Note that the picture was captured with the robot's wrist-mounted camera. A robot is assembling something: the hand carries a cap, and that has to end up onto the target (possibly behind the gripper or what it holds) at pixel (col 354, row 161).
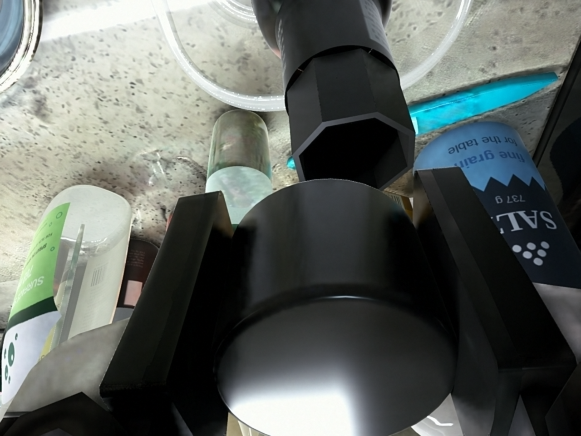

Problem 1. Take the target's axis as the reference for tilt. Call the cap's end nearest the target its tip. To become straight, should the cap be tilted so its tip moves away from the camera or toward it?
It should be tilted so its tip moves toward the camera.
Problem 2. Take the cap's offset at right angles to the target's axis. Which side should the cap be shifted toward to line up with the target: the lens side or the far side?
the far side
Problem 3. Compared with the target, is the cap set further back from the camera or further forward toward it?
Further forward
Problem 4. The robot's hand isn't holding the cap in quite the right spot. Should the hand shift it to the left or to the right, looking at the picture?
It should shift it to the right.
